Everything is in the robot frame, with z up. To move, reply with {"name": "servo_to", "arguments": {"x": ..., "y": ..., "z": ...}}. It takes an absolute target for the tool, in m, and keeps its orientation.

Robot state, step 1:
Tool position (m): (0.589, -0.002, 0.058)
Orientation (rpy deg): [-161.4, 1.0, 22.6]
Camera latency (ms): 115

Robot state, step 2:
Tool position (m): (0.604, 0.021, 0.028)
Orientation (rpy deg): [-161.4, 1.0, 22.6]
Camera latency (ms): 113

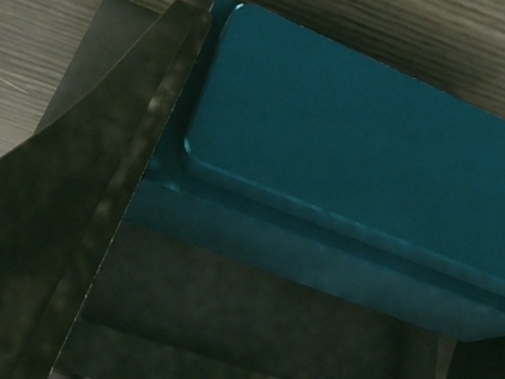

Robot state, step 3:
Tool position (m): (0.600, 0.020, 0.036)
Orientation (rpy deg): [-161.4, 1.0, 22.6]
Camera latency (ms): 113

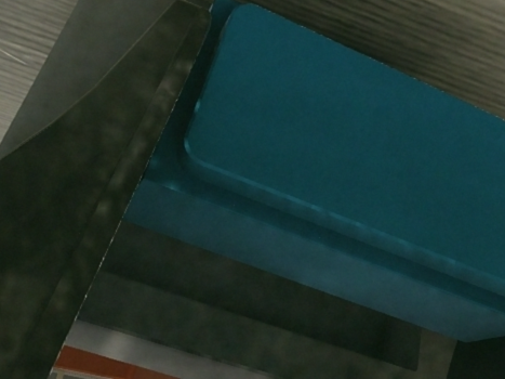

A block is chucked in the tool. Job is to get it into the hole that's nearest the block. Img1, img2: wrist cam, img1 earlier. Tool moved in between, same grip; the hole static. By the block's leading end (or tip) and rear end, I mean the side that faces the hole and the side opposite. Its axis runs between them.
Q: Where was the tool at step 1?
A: (0.589, -0.002, 0.058)
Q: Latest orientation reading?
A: [-161.4, 1.0, 22.6]
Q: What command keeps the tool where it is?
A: {"name": "servo_to", "arguments": {"x": 0.600, "y": 0.020, "z": 0.036}}
